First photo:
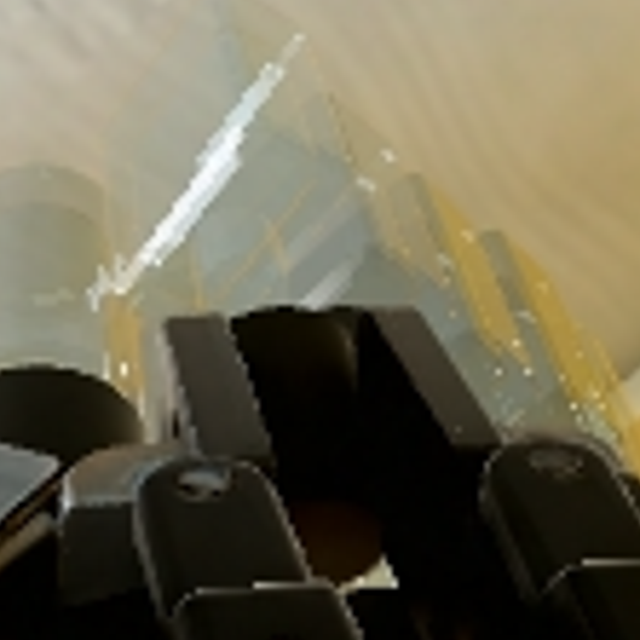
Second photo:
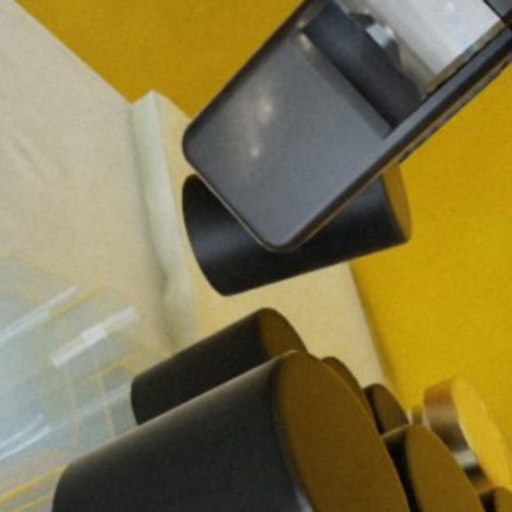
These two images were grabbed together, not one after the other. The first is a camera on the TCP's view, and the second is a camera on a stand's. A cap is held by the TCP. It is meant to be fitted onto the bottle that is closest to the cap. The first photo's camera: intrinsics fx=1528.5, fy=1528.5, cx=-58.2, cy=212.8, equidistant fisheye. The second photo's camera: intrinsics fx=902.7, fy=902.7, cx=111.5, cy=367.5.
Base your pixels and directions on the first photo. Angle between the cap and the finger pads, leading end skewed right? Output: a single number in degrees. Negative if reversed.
0
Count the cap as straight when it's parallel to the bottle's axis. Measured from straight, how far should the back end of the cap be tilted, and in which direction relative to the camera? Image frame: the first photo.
12°, toward the camera
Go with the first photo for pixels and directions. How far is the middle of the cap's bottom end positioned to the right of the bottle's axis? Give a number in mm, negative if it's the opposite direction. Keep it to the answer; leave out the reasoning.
+1.9
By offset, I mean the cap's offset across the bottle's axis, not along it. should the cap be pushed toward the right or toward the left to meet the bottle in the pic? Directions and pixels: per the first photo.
toward the left
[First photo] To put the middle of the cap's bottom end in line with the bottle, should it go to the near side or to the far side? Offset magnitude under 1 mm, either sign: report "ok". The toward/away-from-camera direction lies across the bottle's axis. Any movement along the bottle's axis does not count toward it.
far side
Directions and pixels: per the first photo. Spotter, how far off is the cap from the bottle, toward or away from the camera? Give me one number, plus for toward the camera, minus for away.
+3.7 mm
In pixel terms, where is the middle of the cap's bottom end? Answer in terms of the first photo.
(273, 361)
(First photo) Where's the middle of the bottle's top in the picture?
(243, 293)
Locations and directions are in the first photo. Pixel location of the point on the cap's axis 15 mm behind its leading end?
(290, 461)
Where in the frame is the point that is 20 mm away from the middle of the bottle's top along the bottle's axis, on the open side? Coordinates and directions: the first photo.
(262, 387)
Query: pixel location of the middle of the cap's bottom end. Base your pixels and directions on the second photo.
(211, 235)
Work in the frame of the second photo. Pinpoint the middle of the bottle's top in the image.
(120, 319)
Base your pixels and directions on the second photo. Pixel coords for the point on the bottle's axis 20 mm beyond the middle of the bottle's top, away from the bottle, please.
(221, 261)
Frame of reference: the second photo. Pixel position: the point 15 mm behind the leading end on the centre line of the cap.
(305, 203)
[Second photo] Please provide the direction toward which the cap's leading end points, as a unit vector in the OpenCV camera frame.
[-0.85, 0.24, 0.47]
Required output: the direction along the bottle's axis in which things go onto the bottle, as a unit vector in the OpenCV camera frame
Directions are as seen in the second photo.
[-0.75, 0.41, 0.51]
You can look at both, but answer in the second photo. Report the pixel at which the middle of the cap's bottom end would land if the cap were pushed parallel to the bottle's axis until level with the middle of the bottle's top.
(110, 296)
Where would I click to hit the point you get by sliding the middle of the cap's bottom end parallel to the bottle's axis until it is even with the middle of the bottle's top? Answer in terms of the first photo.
(253, 267)
